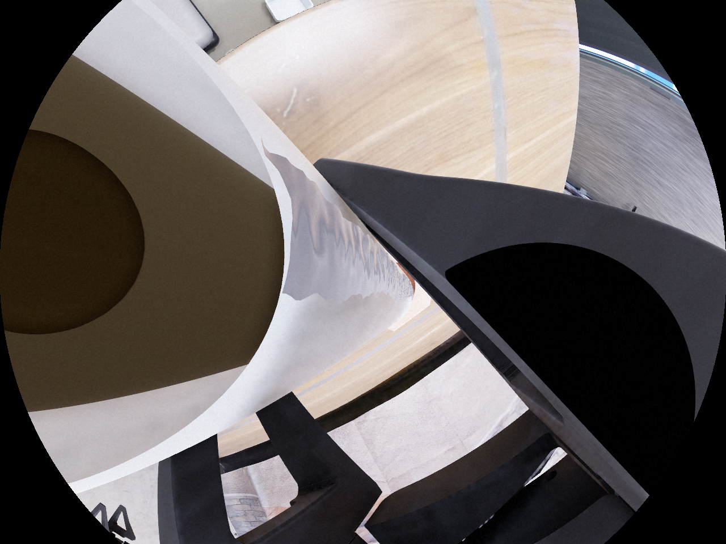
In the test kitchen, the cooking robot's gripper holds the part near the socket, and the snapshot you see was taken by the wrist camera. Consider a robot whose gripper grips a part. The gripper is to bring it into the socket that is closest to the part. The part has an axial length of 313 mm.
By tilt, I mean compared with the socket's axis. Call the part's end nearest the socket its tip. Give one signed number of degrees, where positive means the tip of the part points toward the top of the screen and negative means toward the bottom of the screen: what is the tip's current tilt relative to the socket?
-6.1
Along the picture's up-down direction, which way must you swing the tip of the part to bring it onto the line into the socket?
Upward
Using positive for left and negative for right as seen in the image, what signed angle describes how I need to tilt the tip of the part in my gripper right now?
-1.8°
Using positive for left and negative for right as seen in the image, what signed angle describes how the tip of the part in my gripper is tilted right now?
1.8°
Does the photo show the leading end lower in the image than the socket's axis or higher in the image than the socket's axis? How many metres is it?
0.0041 m lower
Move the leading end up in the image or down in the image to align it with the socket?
Up
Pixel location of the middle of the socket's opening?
(388, 287)
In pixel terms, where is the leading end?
(383, 294)
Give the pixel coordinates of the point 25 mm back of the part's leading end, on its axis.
(377, 293)
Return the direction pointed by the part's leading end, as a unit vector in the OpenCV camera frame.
[0.25, 0.11, 0.96]
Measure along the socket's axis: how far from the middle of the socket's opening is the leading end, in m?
Unclear from nearly end-on: about 0.0170 to 0.0400 m. A side view would help.
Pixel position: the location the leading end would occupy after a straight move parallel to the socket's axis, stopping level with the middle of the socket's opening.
(390, 292)
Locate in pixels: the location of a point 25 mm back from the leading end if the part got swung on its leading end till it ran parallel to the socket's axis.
(376, 297)
